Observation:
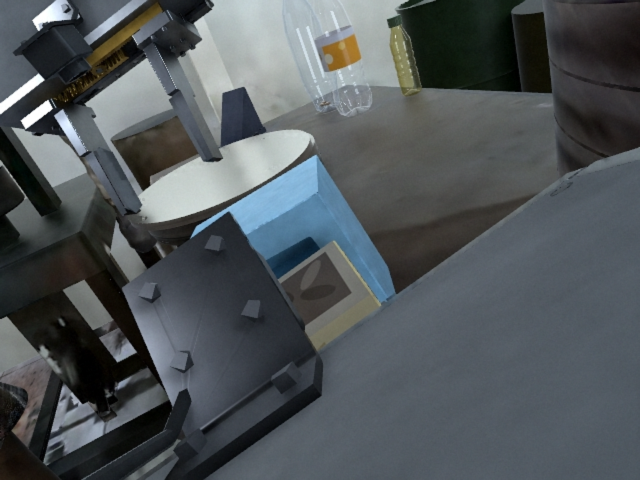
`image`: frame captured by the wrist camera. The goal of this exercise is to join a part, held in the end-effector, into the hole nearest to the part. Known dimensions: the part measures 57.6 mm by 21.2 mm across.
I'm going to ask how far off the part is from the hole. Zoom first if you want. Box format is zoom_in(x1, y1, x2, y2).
zoom_in(130, 110, 450, 430)
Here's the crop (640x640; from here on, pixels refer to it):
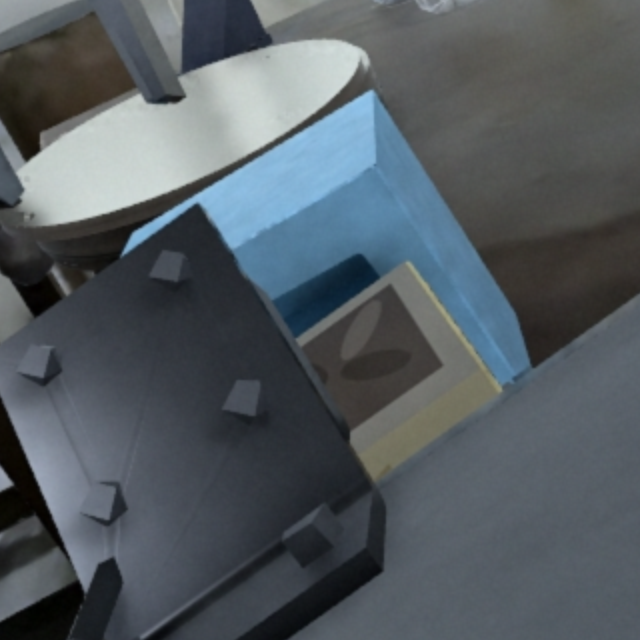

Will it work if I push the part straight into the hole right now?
No. Tilt the part's rear end 13° left and 6° to the far side, pivoting on its leading end. Move the part 12.1 mm left and 7.9 mm to the far side. Then guide it straight in.

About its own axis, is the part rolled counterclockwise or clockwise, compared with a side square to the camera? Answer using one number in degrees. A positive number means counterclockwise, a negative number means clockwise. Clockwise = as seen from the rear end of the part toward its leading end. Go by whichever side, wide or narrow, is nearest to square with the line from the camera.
13
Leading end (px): (336, 352)
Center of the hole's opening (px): (291, 334)
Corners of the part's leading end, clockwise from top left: (220, 390), (406, 257), (448, 315), (269, 442)
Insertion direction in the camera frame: [-0.02, -0.48, 0.88]
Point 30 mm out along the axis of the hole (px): (284, 400)
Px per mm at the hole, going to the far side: 3.0
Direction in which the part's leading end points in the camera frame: [-0.26, -0.40, 0.88]
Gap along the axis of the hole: 18.9 mm
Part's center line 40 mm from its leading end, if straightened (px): (332, 456)
